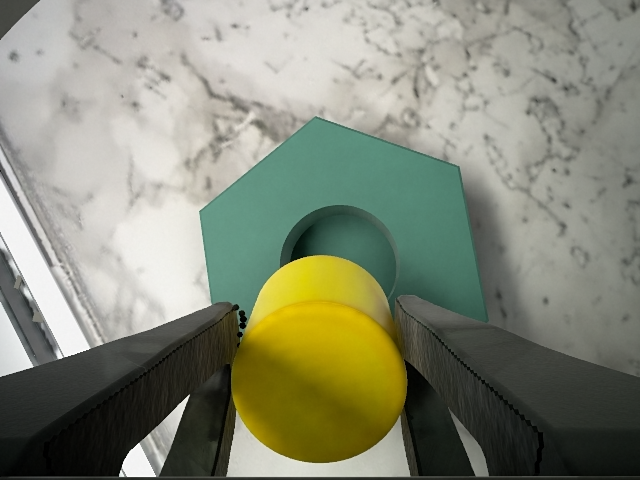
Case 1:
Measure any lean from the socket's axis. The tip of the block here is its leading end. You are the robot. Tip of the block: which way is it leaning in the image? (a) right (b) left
b

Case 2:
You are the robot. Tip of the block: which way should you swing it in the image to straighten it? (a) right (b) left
a

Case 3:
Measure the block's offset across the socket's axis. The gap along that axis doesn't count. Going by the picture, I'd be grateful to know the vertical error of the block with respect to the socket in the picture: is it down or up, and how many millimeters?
Down, 13.5 mm

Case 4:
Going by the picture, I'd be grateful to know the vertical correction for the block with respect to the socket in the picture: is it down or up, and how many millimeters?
Up, 13.5 mm

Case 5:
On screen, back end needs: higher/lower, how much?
Higher, 20°

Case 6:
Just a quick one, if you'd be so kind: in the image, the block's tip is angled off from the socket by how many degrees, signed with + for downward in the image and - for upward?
-20°

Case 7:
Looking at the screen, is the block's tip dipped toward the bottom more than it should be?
No

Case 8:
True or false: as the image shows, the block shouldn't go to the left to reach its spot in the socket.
True
